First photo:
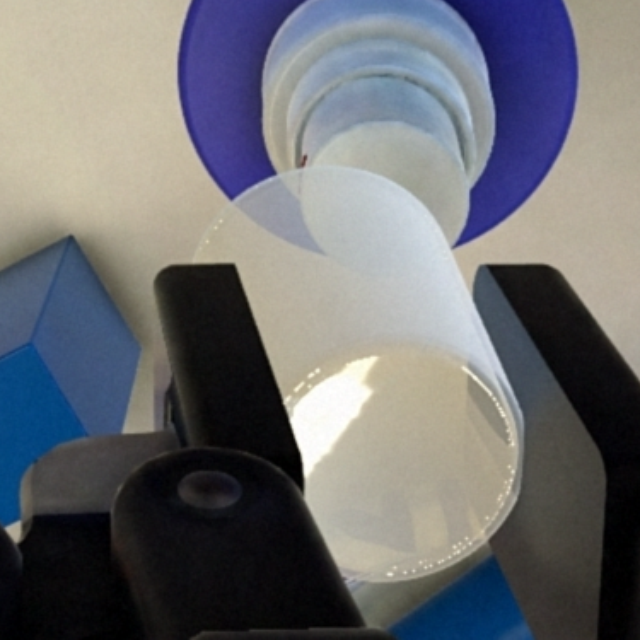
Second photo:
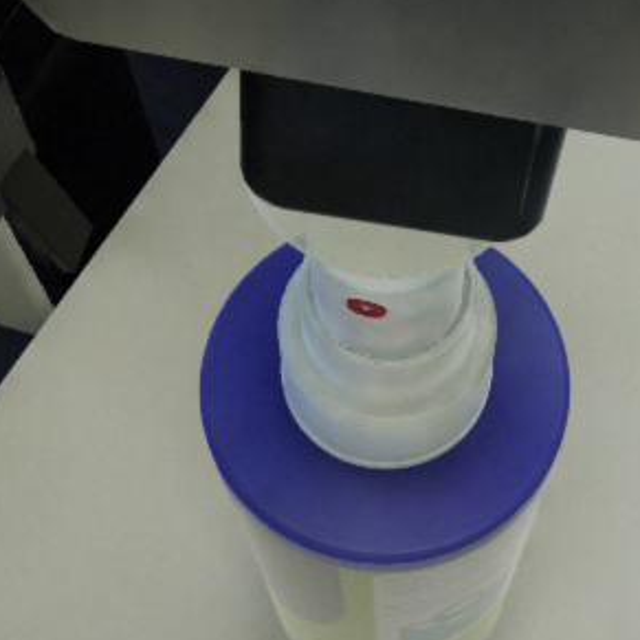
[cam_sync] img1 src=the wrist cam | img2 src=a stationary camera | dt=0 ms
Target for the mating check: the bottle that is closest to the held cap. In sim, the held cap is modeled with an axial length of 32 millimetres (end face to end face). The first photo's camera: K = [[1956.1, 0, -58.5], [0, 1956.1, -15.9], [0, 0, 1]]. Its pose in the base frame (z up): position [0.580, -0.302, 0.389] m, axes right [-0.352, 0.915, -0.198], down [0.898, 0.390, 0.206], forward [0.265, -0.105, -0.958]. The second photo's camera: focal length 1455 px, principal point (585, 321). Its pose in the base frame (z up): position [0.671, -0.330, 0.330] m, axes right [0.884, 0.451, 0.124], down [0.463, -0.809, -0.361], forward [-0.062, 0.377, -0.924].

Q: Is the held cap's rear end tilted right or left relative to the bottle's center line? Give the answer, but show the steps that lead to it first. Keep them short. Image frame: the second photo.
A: Leading end at (384, 162)
10 mm back along its center line: (397, 89)
If it were straight, that would be at (384, 106)
The difference has a component of 13.3 px right
At about 12.31 px/mm, that's 13.3 / 12.31 = 1.1 mm
Its rear end leans asin(1.1 / 10) = 6° that way, so its leading end points left
Answer: Right
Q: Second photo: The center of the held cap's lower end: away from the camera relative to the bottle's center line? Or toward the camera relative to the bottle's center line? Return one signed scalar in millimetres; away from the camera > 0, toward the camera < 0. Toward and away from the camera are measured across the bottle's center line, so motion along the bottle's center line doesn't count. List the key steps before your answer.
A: The second photo: leading end at (384, 162), bottle at (387, 218)
The first photo: leading end at (320, 288), bottle at (384, 201)
Let g be the gap along the axis, d the offset away from the second photo's camera, and s the offset to the right in the second photo
s ≈ -0.2 mm
In the second photo it looks 4.8 mm out along the axis: 0.43 g + 0.91 d = 4.8
In the first photo it looks -6.3 mm across the axis (right is positive): 1.0 d + 0.05 s = -6.3
Solving: g = 24.5 mm, d = -6.3 mm
Answer: -6.3
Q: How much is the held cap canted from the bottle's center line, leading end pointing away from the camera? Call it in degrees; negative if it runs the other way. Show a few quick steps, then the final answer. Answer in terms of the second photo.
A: If it were straight, the held cap would be seen about 27° from end-on
It's seen about 38° from end-on
Its rear end leans 38 - 27 = 11° away from the camera, so its leading end points toward the camera
Answer: -11
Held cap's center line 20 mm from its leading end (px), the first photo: (362, 393)
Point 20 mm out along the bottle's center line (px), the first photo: (388, 267)
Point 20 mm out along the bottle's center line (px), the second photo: (386, 126)
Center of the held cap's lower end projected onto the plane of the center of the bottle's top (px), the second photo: (385, 272)
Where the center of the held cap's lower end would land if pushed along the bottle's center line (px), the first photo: (323, 204)
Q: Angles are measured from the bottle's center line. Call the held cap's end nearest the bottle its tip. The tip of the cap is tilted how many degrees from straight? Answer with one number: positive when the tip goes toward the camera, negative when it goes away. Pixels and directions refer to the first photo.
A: +5°
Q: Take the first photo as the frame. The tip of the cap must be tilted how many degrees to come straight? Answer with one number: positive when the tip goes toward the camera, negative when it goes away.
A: -5°
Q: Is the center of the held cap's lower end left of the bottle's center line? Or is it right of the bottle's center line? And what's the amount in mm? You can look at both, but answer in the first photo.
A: 6.2 mm left
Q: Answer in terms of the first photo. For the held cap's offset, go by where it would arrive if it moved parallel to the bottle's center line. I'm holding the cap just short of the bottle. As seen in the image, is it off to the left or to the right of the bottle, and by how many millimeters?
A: To the left, 6.2 mm
